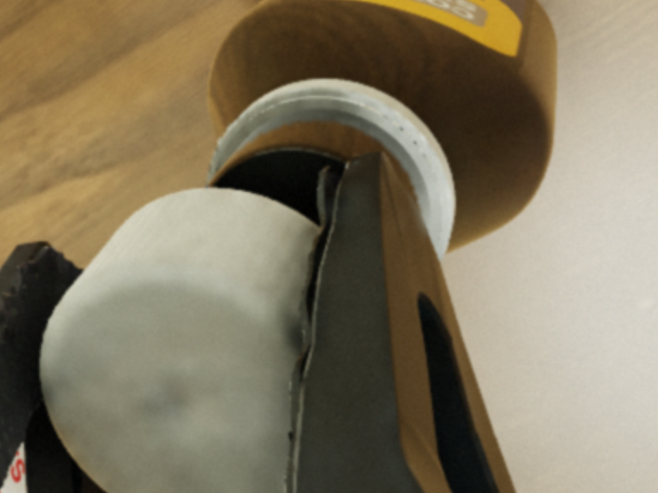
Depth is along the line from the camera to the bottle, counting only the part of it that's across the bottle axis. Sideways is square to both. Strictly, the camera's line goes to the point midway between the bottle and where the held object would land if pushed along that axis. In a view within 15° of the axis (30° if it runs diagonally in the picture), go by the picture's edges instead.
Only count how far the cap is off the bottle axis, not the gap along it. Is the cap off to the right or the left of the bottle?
It's off to the left.
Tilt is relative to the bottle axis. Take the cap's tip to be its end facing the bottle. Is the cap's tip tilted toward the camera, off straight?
Yes.
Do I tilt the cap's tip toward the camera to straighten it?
No.
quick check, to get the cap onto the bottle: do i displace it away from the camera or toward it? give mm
toward the camera, 5.7 mm
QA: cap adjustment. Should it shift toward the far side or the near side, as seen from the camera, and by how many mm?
Near side, 5.7 mm
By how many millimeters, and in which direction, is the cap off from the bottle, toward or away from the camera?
5.7 mm away from the camera
